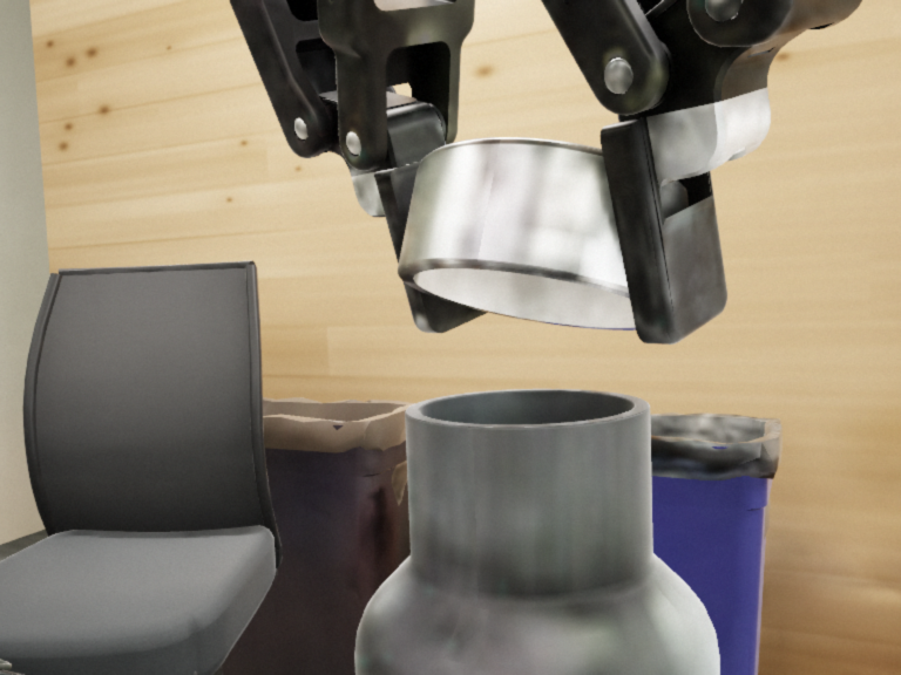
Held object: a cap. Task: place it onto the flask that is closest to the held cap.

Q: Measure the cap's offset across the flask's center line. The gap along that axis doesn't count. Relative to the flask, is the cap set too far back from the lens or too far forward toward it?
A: Too far back from the lens, 2.5 mm.

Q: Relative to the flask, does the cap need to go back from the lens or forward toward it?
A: Forward toward the lens, 2.5 mm.

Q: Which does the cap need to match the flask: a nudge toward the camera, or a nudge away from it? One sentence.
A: It needs a nudge toward the camera.

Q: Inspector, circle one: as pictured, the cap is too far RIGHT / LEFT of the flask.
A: Right

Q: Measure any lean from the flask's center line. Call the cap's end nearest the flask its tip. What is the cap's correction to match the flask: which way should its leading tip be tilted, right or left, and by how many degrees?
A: Right, 11.6 degrees

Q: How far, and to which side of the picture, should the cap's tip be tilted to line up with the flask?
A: 11.6° to the right

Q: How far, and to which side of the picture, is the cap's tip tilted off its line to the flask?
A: 11.6° to the left

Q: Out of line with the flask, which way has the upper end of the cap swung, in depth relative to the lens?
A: Away from the lens

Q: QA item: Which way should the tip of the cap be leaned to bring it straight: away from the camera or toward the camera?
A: The tip should be leaned 11.5° away from the camera.

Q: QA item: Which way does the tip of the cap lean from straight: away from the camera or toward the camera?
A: The tip leans 11.5° toward the camera.
